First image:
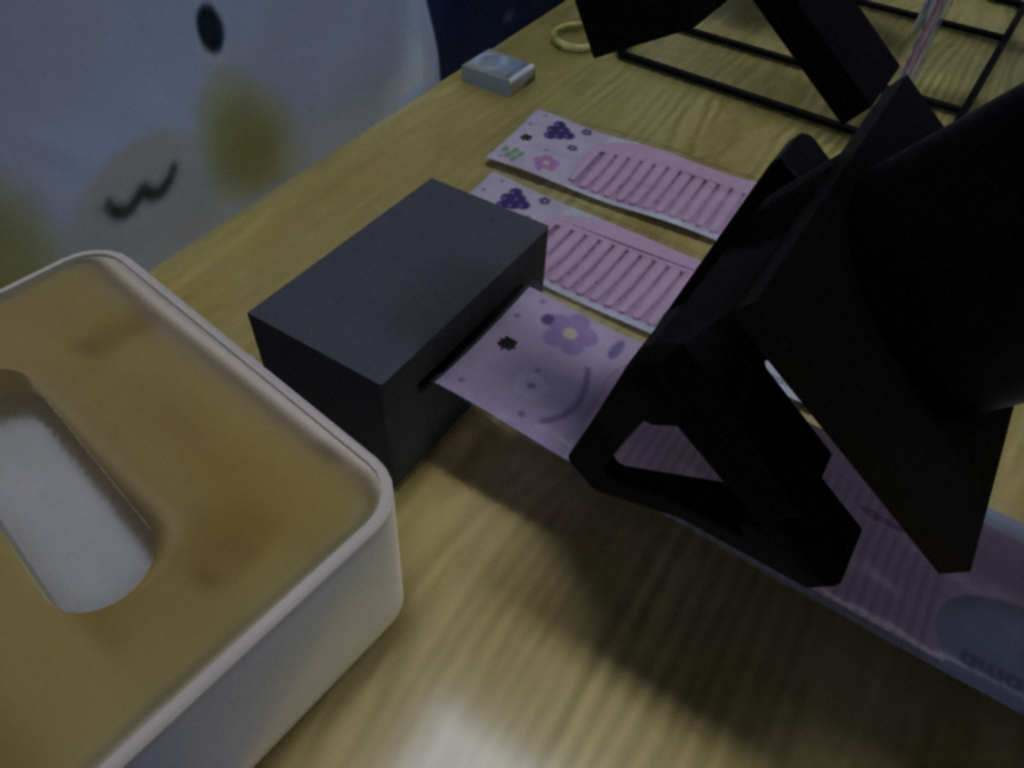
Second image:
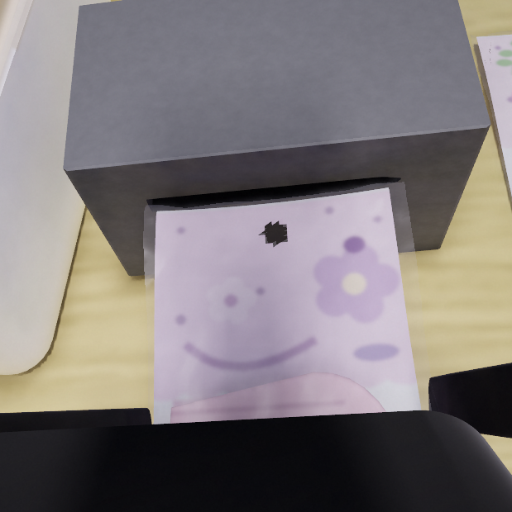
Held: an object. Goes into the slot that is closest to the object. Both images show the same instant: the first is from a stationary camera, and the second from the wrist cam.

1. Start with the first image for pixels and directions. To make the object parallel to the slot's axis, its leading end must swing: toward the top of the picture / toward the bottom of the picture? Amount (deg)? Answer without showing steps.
0 degrees
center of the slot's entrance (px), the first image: (473, 334)

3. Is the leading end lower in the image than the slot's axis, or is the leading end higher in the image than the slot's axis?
higher
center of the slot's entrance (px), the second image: (272, 194)
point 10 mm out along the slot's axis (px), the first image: (497, 346)
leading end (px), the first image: (482, 328)
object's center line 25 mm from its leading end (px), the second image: (279, 284)

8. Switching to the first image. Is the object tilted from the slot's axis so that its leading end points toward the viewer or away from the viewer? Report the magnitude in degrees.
toward, 1 degree
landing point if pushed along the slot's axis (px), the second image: (271, 182)
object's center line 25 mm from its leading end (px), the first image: (543, 358)
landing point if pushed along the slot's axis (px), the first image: (474, 324)
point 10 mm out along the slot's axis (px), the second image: (274, 226)
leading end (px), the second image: (272, 194)

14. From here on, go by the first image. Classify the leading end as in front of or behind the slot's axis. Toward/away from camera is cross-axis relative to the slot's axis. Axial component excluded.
in front
